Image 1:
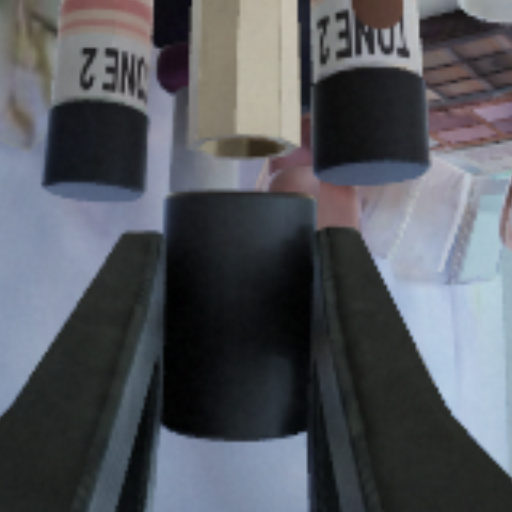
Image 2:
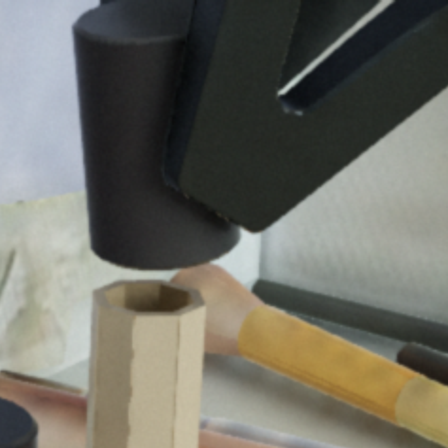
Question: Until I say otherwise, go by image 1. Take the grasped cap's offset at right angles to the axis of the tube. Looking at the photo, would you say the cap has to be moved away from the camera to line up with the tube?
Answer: Yes
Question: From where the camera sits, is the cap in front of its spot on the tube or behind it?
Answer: in front
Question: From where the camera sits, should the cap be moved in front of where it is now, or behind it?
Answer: behind
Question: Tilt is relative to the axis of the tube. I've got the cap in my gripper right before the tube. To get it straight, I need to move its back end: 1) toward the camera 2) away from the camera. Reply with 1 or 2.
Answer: 1
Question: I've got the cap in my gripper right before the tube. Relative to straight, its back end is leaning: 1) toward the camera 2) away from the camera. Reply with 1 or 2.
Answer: 2
